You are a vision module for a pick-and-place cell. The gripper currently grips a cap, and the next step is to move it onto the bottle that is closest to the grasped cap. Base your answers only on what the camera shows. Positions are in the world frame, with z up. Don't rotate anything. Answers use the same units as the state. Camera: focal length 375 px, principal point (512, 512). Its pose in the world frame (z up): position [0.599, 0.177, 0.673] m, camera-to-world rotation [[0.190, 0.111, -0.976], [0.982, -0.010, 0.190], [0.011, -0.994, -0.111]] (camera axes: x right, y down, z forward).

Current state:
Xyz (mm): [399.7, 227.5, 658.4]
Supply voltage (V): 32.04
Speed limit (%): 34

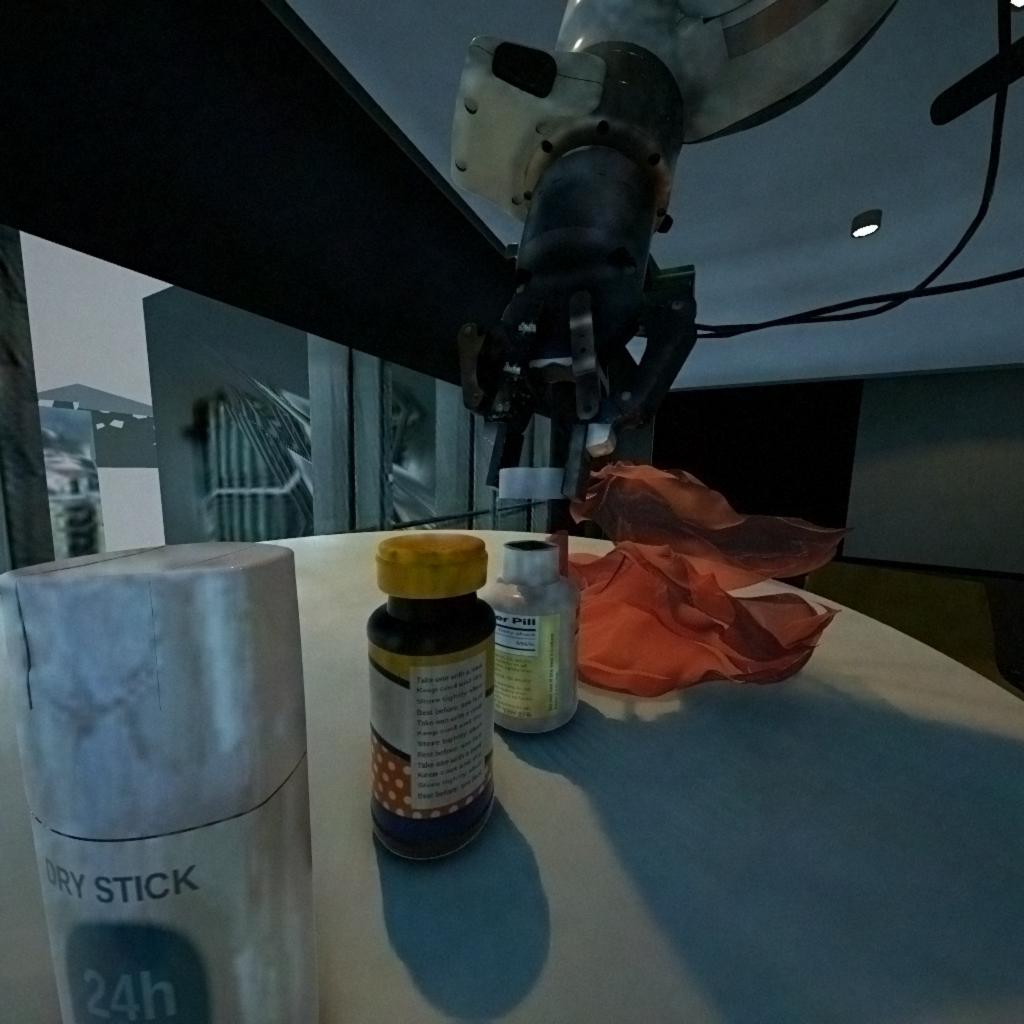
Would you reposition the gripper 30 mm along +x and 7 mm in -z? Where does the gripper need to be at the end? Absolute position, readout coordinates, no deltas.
[429.7, 227.5, 651.4]
